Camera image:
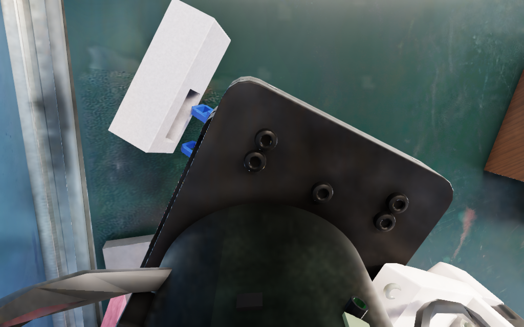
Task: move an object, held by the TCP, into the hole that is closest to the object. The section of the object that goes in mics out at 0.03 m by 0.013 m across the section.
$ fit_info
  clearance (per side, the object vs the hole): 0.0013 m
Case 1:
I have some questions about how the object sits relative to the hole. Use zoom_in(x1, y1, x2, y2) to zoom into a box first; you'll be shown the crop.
zoom_in(120, 50, 260, 190)
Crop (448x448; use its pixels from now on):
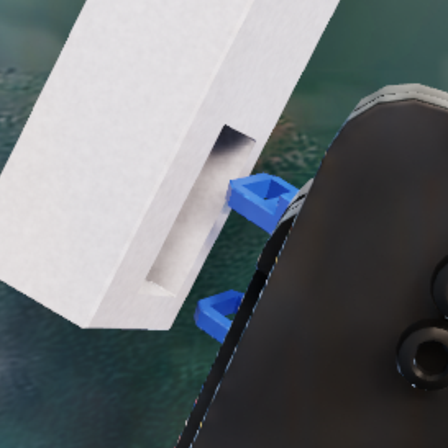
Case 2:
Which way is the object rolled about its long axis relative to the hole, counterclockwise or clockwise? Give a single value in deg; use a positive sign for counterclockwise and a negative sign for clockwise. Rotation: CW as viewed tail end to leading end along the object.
24
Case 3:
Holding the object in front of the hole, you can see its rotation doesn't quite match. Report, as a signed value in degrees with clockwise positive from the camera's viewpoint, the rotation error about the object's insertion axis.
-24 degrees
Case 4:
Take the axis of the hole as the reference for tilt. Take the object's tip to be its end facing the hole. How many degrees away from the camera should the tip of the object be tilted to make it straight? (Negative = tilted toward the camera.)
-11°
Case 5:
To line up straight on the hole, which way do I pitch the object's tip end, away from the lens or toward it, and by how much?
Toward the lens, 11°
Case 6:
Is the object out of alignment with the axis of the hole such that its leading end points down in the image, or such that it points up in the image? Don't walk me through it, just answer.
up
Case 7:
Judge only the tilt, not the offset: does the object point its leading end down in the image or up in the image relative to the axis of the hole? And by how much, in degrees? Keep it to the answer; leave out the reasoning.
4 degrees up
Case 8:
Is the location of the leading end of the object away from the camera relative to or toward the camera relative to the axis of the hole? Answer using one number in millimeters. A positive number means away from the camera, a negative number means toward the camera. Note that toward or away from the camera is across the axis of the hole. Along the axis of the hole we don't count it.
14.1
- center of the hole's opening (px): [199, 214]
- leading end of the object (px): [227, 245]
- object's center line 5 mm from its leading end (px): [246, 258]
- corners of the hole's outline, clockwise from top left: [224, 123], [256, 140], [175, 297], [137, 293]
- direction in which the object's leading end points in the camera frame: [-0.79, -0.52, 0.32]
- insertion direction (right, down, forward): [-0.86, -0.49, 0.14]
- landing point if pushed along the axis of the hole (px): [219, 241]
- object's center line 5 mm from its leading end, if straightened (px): [249, 258]
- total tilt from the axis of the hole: 11 degrees
